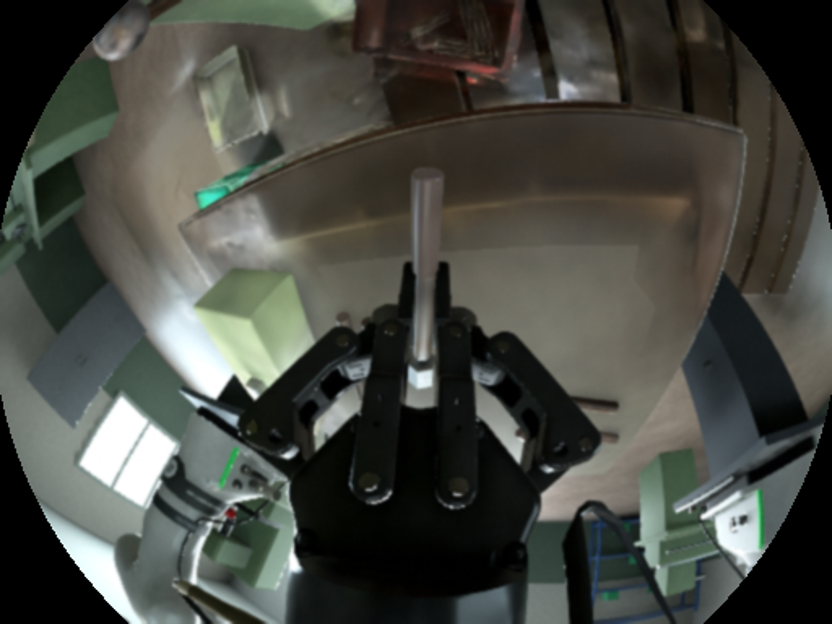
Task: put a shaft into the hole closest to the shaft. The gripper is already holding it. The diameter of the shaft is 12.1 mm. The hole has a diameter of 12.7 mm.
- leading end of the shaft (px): (422, 353)
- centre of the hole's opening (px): (421, 360)
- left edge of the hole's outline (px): (412, 359)
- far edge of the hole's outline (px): (422, 353)
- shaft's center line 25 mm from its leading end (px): (423, 332)
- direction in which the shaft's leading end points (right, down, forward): [0.00, 0.64, 0.77]
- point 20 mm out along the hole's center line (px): (422, 341)
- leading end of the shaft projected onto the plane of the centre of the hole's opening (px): (422, 364)
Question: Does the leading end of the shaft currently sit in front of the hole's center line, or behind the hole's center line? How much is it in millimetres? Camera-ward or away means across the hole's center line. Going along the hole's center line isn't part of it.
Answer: 3.7 mm in front
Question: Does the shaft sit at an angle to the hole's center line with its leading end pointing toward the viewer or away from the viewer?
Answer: away
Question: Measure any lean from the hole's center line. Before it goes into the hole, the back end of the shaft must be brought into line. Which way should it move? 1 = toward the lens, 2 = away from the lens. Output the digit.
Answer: 2
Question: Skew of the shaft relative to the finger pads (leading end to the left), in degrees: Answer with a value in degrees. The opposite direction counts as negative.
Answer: 0
